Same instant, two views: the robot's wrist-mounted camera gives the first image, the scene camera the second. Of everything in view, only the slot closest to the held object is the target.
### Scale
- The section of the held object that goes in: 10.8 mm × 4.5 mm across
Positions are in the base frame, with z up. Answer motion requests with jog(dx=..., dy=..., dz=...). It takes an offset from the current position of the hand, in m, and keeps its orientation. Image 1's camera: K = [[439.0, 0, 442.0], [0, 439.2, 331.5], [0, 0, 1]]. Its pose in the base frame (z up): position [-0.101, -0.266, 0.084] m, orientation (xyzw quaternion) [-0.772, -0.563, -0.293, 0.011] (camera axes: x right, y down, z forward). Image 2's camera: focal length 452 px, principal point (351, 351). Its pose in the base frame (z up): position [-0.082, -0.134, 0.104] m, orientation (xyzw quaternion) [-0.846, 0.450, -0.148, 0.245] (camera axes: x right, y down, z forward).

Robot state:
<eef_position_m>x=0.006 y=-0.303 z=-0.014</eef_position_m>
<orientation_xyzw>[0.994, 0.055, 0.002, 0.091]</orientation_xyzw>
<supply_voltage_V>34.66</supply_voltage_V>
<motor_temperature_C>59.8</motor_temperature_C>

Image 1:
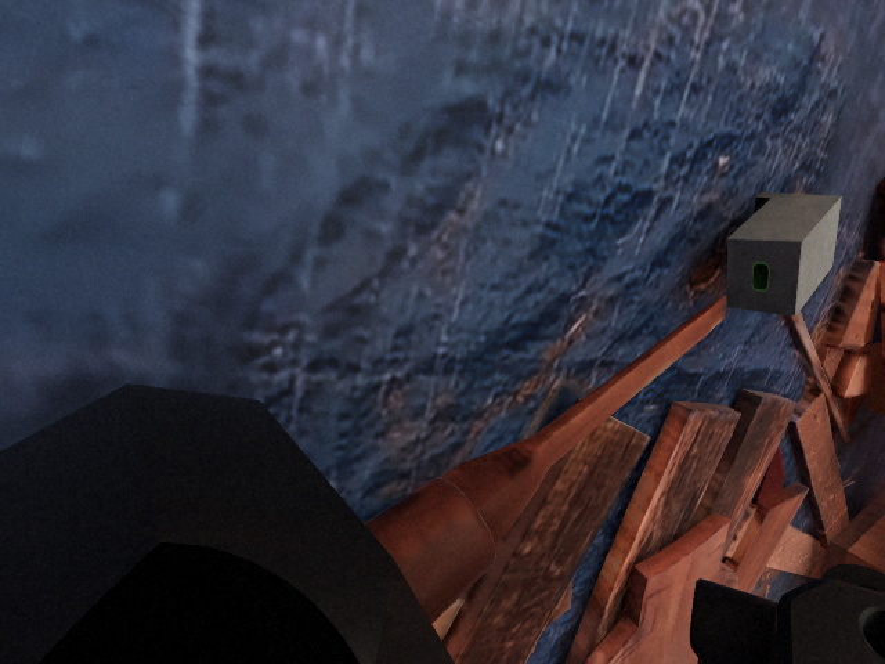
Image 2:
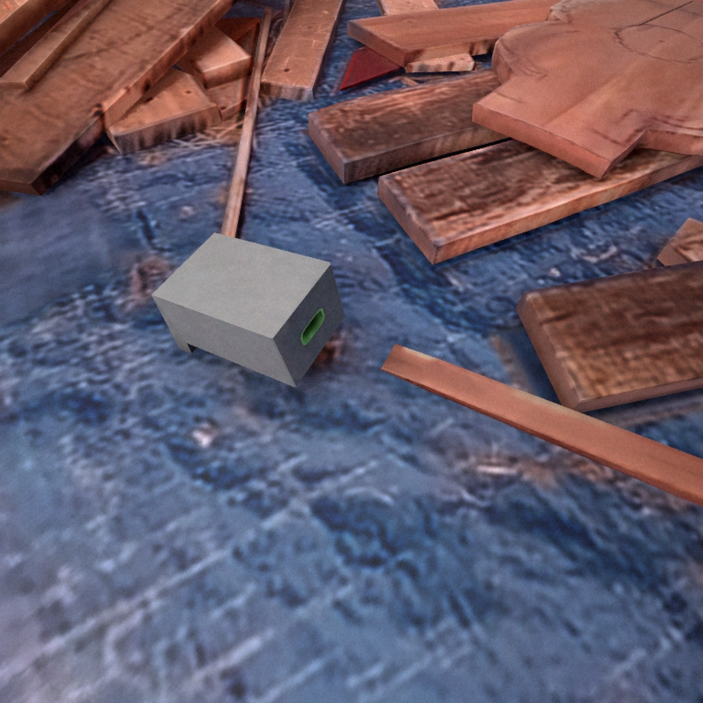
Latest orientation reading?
[0.994, 0.055, 0.002, 0.091]
